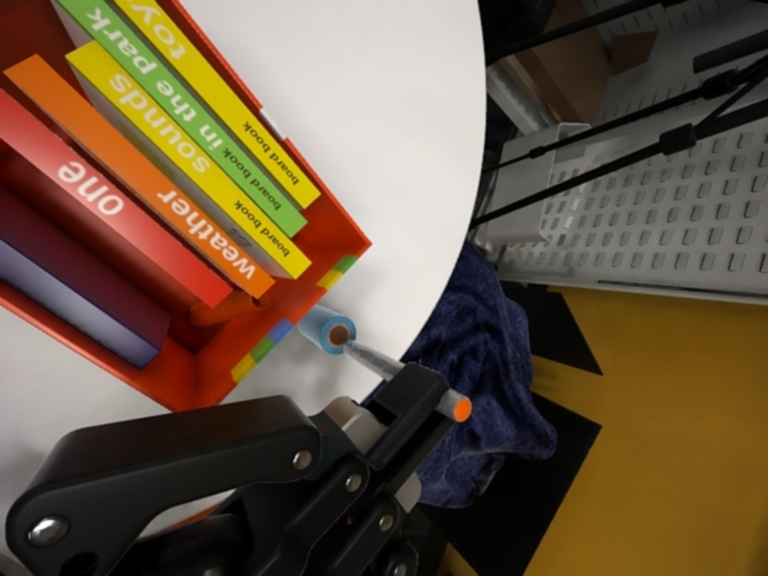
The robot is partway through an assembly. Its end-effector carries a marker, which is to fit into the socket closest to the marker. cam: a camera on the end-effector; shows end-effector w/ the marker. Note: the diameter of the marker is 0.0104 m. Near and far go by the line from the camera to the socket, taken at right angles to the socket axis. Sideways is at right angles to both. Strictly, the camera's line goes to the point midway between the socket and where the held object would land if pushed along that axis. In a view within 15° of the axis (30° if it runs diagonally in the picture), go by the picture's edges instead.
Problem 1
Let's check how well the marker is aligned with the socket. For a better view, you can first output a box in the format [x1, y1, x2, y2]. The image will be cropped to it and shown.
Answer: [300, 300, 400, 400]
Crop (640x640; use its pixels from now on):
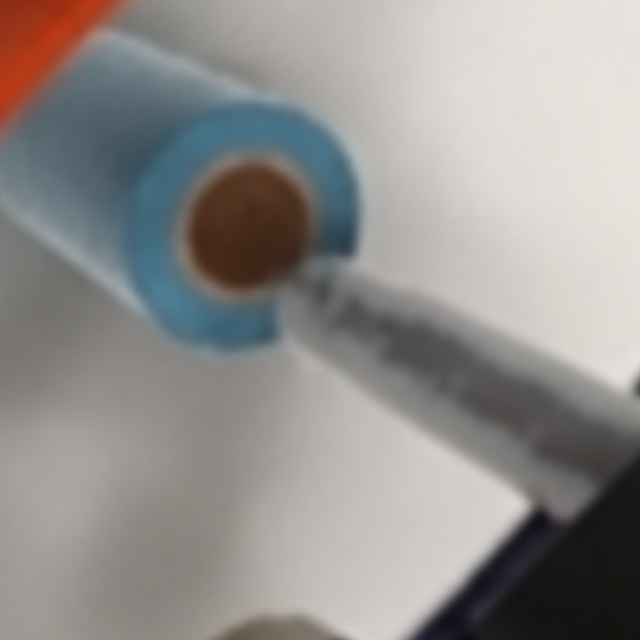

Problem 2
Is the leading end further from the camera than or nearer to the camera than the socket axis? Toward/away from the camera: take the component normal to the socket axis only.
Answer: Further

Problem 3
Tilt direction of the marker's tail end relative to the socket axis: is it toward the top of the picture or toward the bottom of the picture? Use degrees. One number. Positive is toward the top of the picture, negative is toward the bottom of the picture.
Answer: 1

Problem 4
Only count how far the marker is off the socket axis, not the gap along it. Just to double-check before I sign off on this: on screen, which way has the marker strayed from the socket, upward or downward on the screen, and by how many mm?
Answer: Downward, 2.8 mm

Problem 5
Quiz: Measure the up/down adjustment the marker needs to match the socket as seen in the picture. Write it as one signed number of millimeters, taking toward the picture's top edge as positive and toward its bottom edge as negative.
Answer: +2.8 mm
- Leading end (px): x=276, y=279
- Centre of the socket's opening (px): x=248, y=227
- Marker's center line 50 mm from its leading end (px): x=552, y=432
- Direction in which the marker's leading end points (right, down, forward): [-0.51, -0.08, 0.86]
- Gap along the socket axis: 5.6 mm
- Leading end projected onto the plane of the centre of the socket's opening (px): x=253, y=264
